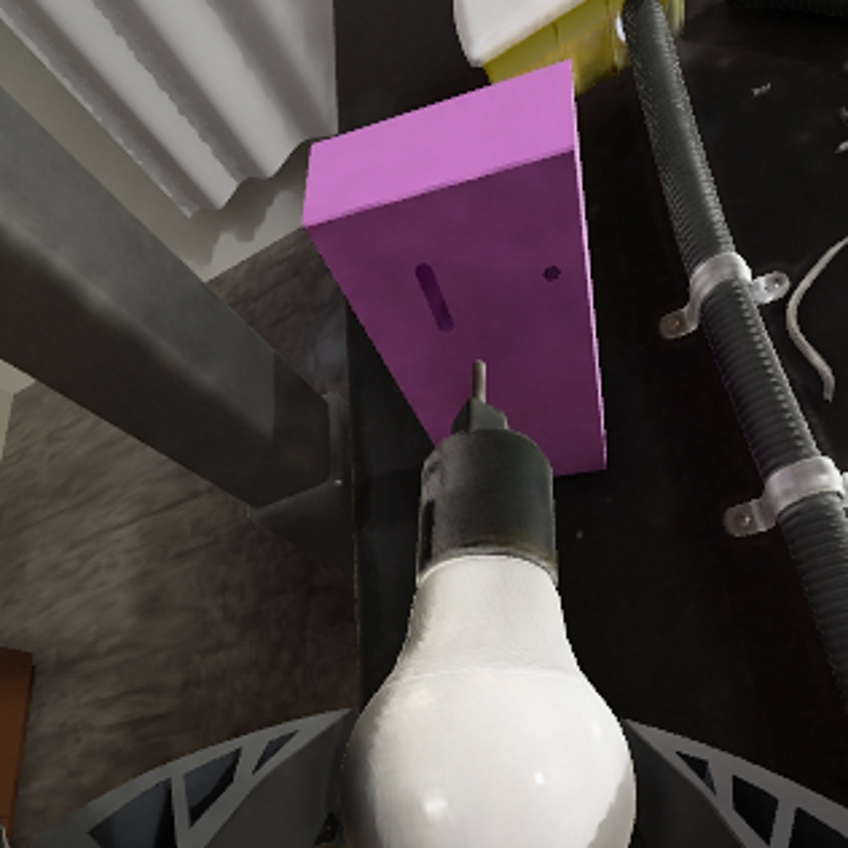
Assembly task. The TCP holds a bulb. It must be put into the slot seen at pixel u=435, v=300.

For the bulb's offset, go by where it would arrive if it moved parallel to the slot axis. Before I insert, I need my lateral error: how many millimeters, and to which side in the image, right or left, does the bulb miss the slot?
15.3 mm, right
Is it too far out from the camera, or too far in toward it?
Too far out from the camera, 4.9 mm.
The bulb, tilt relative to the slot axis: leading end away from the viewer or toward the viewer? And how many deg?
8° away
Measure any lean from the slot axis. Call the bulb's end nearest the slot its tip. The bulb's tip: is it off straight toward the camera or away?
Away, by 8°.
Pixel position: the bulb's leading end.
(487,392)
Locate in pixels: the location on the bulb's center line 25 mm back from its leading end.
(487,461)
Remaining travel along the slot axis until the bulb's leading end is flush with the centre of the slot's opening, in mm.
26.6 mm
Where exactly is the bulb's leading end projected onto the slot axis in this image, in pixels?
(432,378)
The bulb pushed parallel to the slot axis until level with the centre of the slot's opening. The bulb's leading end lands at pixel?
(487,316)
